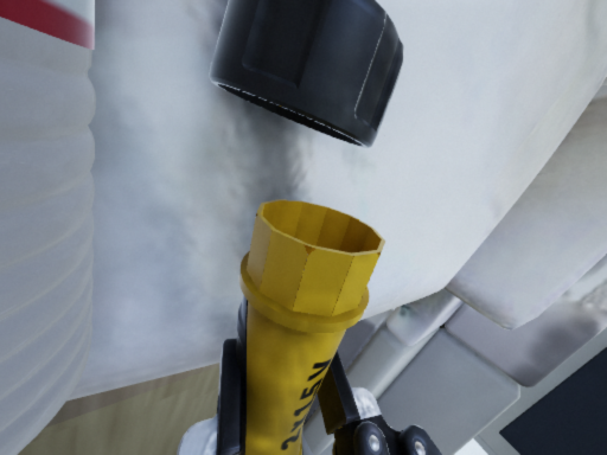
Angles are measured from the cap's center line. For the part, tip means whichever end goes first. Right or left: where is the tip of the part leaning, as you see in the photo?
left

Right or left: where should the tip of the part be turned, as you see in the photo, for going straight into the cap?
right

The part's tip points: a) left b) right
a

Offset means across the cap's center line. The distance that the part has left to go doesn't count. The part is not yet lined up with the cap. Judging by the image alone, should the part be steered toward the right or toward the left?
Toward the left

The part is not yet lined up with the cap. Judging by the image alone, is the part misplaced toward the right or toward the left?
Toward the right
